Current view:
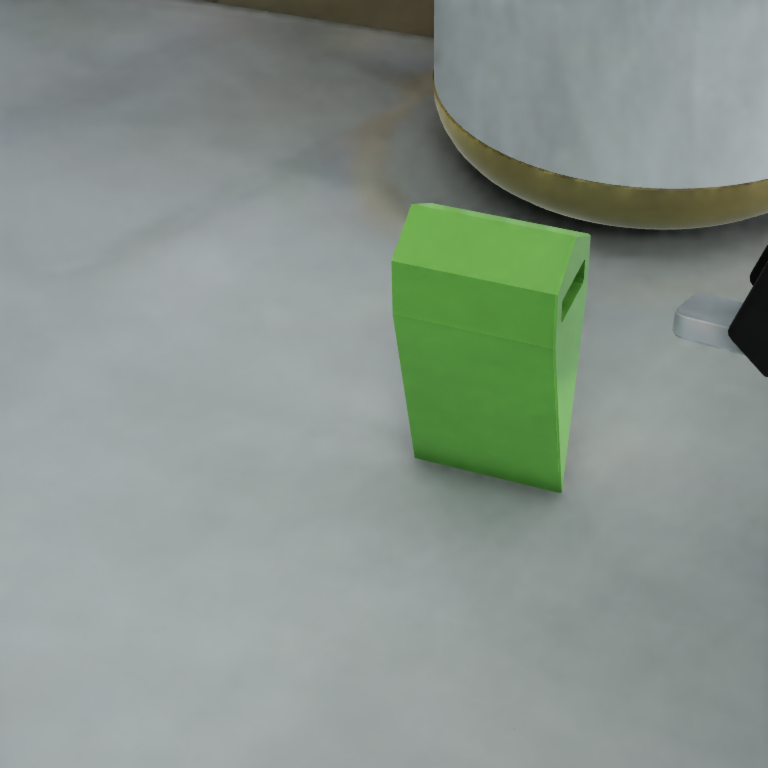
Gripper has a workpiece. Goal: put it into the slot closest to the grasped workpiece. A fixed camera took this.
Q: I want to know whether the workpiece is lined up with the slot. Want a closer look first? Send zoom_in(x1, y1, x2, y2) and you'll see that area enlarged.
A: zoom_in(478, 150, 768, 440)
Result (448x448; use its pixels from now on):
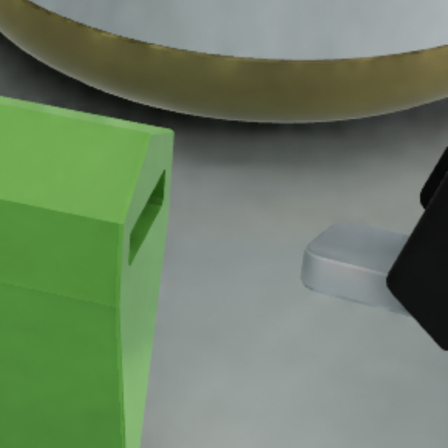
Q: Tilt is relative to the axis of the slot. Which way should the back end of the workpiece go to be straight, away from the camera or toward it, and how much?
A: Away from the camera, 8 degrees.
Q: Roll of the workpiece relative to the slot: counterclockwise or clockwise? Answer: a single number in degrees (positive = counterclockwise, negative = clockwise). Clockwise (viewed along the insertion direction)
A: -16
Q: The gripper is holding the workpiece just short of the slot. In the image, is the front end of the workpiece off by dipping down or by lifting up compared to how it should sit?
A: up
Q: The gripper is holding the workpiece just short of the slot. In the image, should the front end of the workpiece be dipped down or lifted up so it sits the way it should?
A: down
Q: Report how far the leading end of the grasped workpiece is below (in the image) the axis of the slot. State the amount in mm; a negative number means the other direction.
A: -0.1
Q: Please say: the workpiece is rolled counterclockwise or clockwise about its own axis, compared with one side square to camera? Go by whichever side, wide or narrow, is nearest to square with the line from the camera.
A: counterclockwise
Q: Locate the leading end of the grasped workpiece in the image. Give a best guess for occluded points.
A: (315,251)
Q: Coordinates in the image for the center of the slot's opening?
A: (147,217)
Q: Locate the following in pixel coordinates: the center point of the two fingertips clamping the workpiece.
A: (432,272)
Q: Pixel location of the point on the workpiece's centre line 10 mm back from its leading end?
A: (379,267)
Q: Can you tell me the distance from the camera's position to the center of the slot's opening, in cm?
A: 41.2 cm
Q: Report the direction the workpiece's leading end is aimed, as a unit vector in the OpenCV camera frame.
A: [-0.87, -0.25, 0.42]
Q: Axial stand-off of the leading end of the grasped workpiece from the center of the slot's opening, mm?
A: 25.9 mm
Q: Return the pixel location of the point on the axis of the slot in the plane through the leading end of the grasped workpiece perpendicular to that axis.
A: (315,252)
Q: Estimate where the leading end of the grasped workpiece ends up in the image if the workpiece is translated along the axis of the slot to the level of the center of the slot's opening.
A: (147,217)
